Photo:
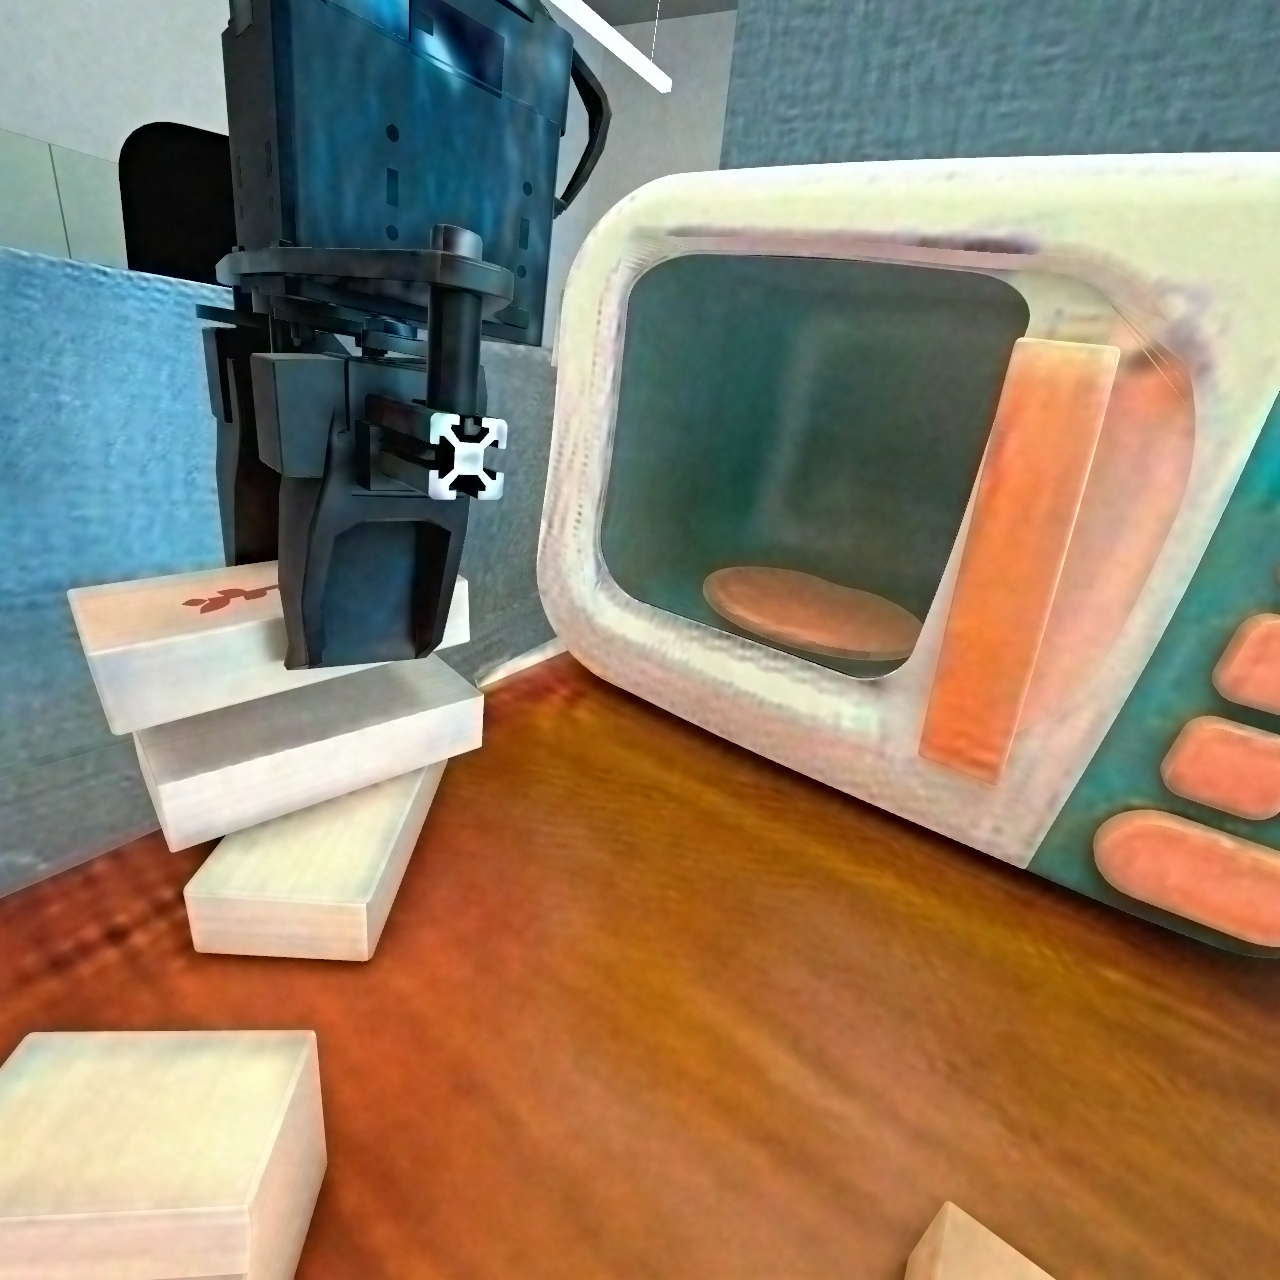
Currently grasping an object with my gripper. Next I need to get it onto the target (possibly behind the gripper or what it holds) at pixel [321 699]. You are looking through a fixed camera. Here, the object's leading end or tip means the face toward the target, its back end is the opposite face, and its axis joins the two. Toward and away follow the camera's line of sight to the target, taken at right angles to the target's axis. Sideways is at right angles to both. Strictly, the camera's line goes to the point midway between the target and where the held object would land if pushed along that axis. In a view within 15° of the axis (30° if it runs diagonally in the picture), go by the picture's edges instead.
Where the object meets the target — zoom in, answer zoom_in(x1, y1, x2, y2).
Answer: zoom_in(0, 460, 640, 1100)
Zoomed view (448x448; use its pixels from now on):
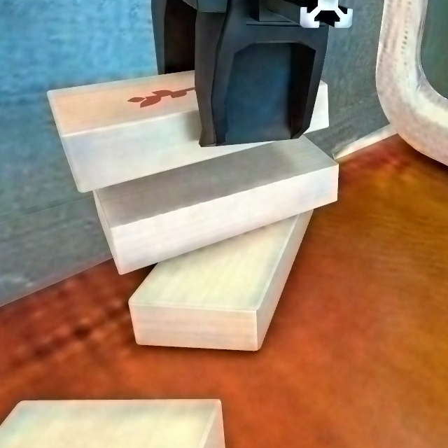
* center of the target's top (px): (224, 167)
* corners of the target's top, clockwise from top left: (86, 170), (298, 129), (340, 165), (108, 228)
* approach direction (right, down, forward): [-0.15, 0.90, 0.40]
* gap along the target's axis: 12 mm
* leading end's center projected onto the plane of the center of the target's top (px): (210, 170)
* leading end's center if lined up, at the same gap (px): (222, 131)
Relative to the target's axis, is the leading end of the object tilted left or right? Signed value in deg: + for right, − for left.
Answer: +4.2
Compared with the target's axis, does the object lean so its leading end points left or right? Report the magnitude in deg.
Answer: right, 4.2 degrees
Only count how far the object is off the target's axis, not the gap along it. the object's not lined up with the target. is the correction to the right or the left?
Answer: to the right
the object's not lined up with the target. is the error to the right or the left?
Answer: to the left
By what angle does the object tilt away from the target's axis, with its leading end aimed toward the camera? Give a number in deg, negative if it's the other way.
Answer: -0.1
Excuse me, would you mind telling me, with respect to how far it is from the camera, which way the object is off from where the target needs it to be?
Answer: Too near the camera
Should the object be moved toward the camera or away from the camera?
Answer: away from the camera
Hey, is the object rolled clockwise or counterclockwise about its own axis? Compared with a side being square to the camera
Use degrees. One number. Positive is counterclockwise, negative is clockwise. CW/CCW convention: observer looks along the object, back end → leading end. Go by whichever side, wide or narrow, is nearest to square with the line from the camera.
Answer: +13.4
